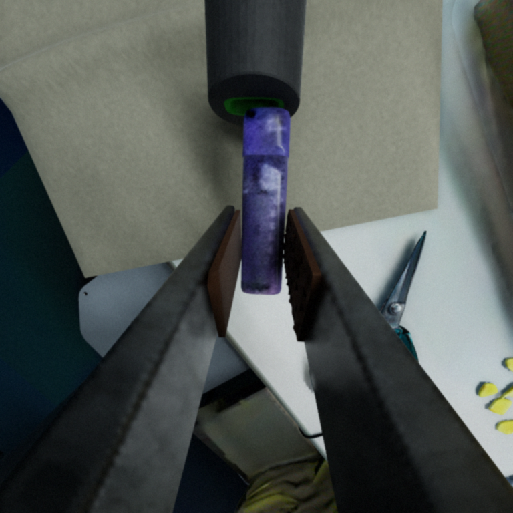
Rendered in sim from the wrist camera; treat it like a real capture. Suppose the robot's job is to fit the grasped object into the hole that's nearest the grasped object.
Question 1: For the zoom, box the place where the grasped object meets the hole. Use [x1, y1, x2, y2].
[160, 50, 390, 280]
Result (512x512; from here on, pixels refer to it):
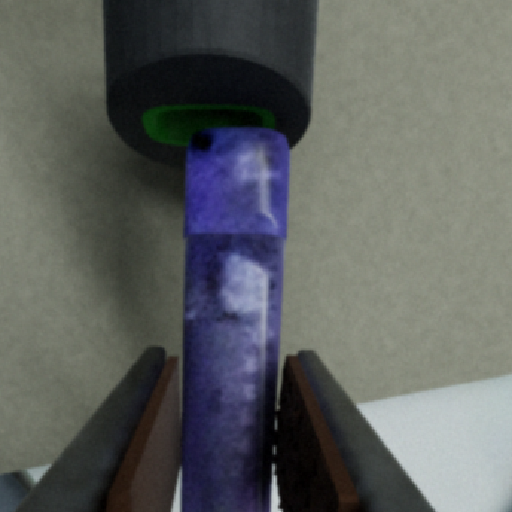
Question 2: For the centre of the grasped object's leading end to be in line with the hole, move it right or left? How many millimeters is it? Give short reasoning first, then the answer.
Leading end at (238, 140), hole at (209, 127)
Gap along the axis ≈ 3.1 mm
Pushed straight in, it lands at (238, 122)
Its miss has a component of 29.5 px right
Scale that way ≈ 4.98 px/mm
Offset = 29.5 / 4.98 = 5.9 mm
Final answer: Left, 5.9 mm
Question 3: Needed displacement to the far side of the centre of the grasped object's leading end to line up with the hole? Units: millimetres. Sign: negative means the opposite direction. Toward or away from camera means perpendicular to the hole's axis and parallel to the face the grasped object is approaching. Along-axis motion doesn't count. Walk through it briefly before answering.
Leading end at (238, 140), hole at (209, 127)
Gap along the axis ≈ 3.1 mm
Pushed straight in, it lands at (238, 122)
Its miss has a component of 5.4 px to the near side
Scale that way ≈ 2.89 px/mm
Offset = 5.4 / 2.89 = 1.9 mm
Final answer: 1.9
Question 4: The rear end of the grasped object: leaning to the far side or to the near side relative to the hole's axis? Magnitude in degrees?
Near side, 4 degrees
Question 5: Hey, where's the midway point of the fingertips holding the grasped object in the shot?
(228, 410)
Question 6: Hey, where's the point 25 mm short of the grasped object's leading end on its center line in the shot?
(233, 273)
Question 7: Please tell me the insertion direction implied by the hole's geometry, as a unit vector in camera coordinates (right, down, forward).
[0.02, -0.97, -0.23]
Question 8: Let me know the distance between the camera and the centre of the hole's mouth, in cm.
10.6 cm
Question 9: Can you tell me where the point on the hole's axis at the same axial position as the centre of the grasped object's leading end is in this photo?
(208, 144)
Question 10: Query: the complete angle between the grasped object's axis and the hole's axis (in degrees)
4 degrees
